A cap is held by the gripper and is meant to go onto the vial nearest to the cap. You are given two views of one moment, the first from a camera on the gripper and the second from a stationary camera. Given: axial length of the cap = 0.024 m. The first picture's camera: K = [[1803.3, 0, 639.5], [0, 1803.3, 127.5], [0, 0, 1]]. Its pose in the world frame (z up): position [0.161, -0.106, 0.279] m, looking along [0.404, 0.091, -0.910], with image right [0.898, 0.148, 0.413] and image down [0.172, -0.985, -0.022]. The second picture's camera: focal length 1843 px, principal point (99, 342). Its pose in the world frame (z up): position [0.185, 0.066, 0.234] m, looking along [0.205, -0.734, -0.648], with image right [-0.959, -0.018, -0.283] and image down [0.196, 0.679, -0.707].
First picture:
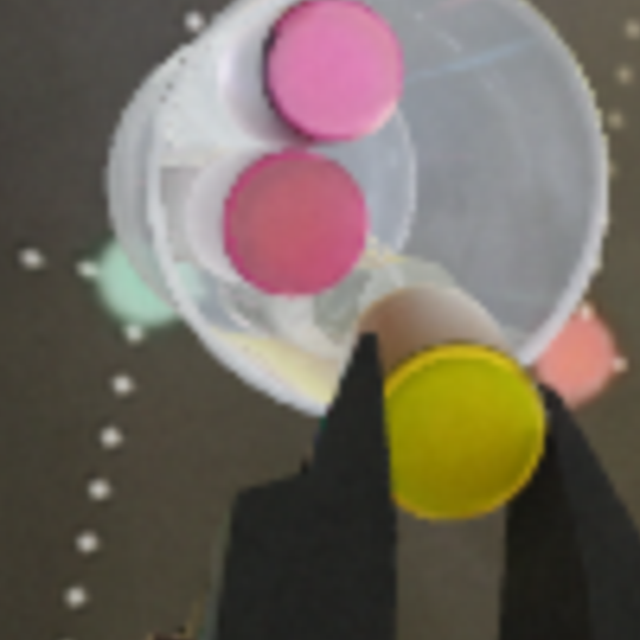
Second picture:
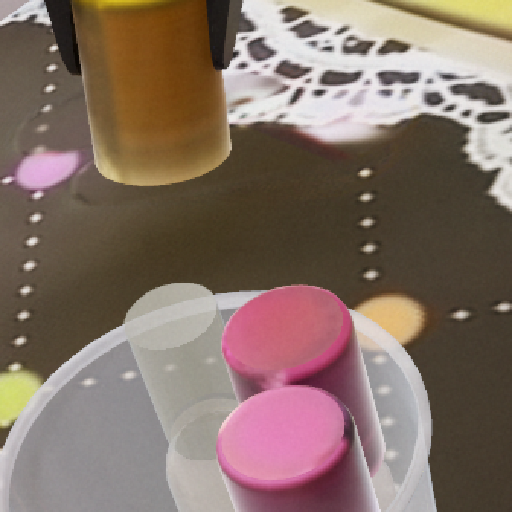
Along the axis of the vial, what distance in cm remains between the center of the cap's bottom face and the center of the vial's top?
2.2 cm
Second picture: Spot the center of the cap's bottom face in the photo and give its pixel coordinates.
(163, 154)
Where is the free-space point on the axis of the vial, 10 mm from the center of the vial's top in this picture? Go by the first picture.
(438, 319)
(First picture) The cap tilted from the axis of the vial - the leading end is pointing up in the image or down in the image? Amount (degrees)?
12° up
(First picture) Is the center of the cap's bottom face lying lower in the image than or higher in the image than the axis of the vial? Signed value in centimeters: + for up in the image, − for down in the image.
-0.5
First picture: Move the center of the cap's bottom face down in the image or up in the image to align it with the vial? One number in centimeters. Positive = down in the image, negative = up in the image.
-0.5
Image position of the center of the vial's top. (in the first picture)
(411, 312)
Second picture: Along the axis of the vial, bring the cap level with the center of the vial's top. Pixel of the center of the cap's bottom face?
(207, 285)
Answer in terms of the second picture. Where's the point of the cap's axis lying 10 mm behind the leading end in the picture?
(153, 79)
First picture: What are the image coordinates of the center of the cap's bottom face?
(422, 364)
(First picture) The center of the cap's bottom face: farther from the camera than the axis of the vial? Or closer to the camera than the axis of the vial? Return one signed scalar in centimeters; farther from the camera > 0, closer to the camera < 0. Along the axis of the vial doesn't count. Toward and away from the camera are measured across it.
-0.4
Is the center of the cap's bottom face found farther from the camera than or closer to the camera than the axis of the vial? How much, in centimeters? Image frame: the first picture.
0.4 cm closer
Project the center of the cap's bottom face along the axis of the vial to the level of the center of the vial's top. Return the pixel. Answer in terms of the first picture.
(363, 345)
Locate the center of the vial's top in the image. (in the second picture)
(170, 315)
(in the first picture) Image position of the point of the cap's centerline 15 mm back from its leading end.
(443, 407)
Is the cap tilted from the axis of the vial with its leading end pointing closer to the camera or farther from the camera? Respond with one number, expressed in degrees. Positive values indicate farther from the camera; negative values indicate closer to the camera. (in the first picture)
+7
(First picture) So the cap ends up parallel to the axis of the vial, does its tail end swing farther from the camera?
Yes
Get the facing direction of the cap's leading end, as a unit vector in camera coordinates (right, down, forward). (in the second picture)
[0.14, 0.84, 0.52]
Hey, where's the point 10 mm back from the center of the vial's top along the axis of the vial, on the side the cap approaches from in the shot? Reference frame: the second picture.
(149, 258)
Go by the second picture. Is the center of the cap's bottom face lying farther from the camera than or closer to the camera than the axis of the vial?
Farther
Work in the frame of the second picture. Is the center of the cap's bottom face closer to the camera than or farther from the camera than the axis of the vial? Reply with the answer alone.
Farther
